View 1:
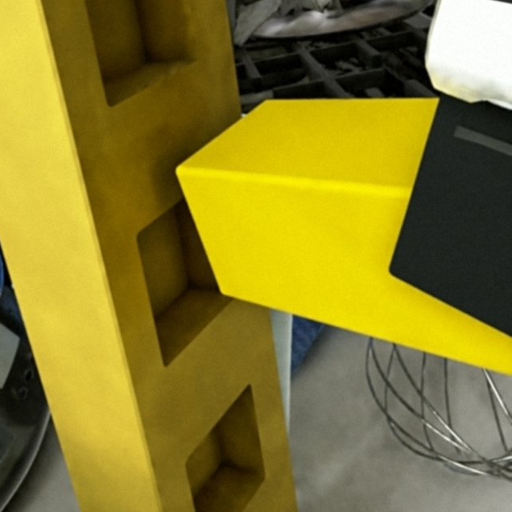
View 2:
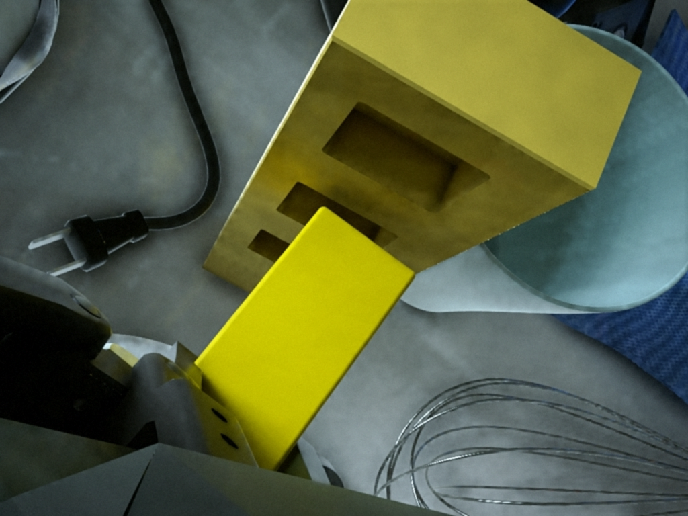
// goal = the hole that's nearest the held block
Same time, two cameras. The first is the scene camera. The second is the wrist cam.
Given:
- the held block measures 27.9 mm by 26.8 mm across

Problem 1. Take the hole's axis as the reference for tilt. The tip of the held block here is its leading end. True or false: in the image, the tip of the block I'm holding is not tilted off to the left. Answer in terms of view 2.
True
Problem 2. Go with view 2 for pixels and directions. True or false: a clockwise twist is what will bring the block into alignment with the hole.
True
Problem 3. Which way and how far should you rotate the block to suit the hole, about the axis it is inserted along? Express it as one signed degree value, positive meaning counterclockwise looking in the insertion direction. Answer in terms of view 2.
-8°
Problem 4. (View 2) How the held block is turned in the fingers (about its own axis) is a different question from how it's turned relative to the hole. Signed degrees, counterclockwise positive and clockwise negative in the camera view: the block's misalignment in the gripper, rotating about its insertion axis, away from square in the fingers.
14°
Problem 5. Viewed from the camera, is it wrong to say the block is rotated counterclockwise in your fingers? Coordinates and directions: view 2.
No
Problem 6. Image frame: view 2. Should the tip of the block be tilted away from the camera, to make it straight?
No
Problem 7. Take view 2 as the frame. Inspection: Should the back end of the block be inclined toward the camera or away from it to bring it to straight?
The back end should be inclined 6° away from the camera.
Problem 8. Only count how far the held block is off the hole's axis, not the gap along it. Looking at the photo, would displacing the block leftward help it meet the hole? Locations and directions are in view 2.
Yes
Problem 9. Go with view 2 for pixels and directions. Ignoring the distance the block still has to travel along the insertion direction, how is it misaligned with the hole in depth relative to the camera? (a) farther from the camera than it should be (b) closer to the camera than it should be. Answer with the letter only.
b
